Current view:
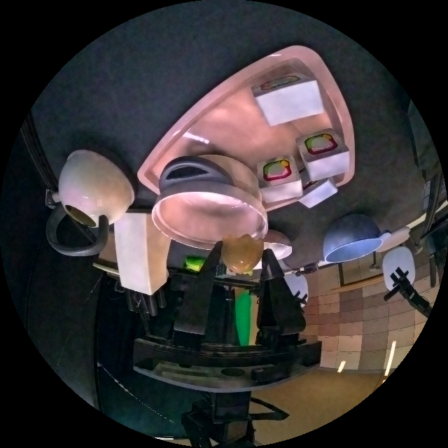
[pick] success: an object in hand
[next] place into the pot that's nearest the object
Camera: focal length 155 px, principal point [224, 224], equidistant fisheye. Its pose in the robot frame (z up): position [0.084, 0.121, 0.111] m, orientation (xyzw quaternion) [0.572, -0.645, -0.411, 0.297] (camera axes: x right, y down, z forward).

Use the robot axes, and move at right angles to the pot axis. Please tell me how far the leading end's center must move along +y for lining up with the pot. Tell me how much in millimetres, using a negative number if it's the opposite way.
+33.6
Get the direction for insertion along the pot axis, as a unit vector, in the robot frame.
[0.00, 0.00, -1.00]
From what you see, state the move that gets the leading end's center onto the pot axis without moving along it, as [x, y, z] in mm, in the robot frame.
[3.6, 33.6, 0.0]
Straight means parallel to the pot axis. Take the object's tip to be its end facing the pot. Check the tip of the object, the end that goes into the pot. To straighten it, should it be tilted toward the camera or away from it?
Away from it
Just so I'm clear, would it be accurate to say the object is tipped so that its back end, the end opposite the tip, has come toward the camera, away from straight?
No
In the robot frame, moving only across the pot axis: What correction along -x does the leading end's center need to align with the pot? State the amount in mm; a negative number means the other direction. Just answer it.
-3.6
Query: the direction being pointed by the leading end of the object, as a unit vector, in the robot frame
[0.04, -0.13, -0.99]
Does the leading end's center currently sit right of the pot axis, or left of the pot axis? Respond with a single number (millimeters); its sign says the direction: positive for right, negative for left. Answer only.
+33.6
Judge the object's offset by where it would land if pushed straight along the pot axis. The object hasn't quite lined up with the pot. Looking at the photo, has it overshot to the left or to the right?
It has overshot to the right.
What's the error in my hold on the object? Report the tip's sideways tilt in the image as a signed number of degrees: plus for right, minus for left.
7°
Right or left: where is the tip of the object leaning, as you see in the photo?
right
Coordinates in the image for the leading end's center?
[242, 238]
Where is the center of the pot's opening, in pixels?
[208, 230]
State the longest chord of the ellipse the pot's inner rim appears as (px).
114
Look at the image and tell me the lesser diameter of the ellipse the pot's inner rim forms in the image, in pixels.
55
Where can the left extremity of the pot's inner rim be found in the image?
[156, 225]
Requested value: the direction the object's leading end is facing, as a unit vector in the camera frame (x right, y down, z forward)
[0.20, -0.88, 0.42]
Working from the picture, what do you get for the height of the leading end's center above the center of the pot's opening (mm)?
6.5
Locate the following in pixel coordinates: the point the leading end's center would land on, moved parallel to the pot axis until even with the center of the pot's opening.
[242, 232]
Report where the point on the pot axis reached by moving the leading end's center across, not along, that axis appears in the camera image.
[207, 236]
